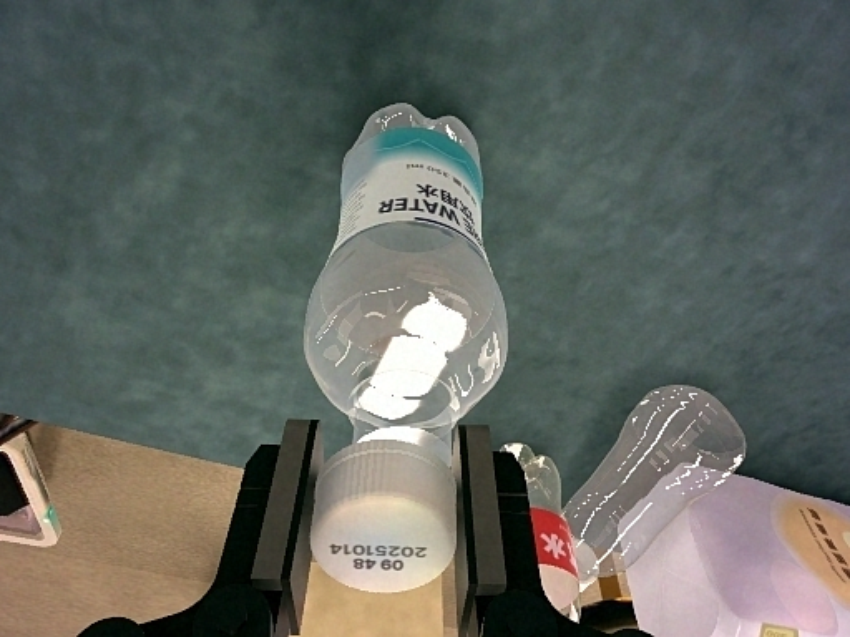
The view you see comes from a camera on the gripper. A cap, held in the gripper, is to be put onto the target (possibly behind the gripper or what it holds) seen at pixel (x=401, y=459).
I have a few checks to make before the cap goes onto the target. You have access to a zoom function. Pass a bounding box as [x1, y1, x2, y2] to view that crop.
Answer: [200, 250, 540, 590]
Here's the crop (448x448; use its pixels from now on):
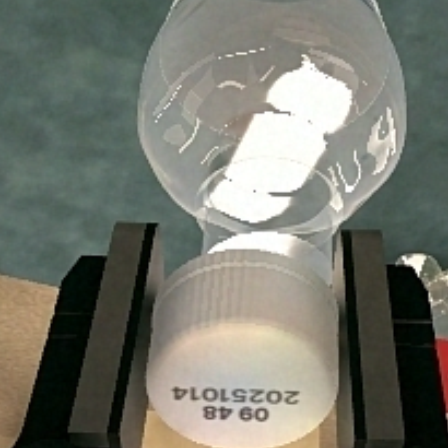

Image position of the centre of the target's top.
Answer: (266, 275)

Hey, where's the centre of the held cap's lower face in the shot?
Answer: (246, 318)

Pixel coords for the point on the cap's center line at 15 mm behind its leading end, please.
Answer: (241, 392)

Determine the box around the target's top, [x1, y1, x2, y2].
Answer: [199, 231, 332, 315]

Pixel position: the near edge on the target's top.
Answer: (268, 231)

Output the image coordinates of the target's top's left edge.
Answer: (199, 273)

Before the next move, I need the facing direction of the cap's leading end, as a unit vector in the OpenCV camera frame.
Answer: [-0.01, -0.51, 0.86]

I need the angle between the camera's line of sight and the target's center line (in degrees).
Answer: 52 deg

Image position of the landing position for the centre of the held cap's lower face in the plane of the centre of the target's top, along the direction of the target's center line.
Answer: (251, 237)

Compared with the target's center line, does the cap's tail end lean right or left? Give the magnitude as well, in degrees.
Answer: 0 deg

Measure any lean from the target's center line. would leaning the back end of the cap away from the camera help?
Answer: yes

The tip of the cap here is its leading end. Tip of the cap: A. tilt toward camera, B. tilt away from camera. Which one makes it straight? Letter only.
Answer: A

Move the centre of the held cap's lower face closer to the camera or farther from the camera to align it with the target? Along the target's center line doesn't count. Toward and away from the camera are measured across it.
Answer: Farther

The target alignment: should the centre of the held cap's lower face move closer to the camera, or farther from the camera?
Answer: Farther

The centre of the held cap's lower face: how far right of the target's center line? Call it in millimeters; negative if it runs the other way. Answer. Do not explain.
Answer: -3.1
